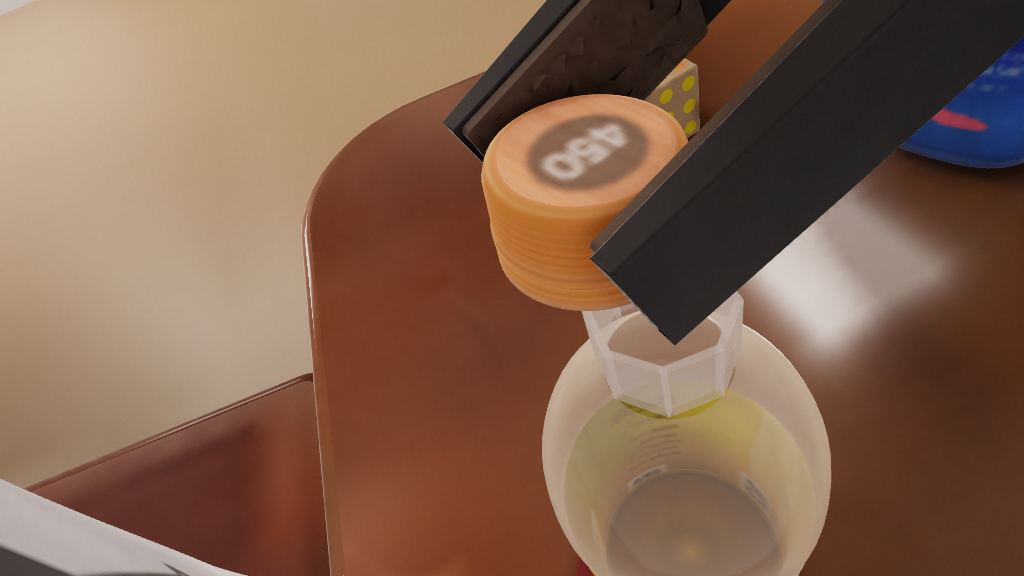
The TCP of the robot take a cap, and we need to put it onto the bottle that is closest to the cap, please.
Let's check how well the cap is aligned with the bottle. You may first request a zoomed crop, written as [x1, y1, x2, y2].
[410, 10, 880, 480]
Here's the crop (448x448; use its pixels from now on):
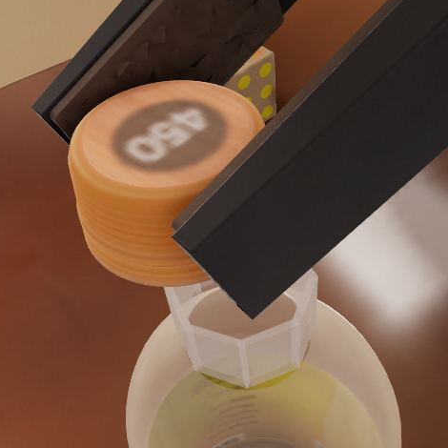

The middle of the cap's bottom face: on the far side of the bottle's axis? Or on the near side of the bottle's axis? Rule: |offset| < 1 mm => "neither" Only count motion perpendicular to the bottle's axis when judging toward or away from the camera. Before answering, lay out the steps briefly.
Lower end at [173, 218], bottle at [238, 281]
Gap along the axis ≈ 10.4 mm
Pushed straight on, it lands at [181, 254]
Its miss has a component of 36.4 px to the far side
Scale that way ≈ 4.3 px/mm
Offset = 36.4 / 4.3 = 8.5 mm
So: Far side

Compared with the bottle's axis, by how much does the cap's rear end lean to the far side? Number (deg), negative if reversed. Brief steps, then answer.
If it were straight, the cap would be seen about 43° from end-on
It's seen about 45° from end-on
Its rear end leans 45 - 43 = 2° to the far side, so its lower end points to the near side
So: 2

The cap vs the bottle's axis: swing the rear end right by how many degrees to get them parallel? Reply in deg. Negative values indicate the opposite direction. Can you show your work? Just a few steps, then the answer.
Lower end at [173, 218]
10 mm back along its center line: [168, 174]
If it were straight, that would be at [163, 177]
The difference has a component of 5.4 px right
At about 6.16 px/mm, that's 5.4 / 6.16 = 0.9 mm
Its rear end leans asin(0.9 / 10) = 5° that way, so its lower end points left
So: -5
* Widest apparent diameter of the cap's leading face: 182 px
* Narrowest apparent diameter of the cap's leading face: 127 px
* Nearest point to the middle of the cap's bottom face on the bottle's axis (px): [233, 244]
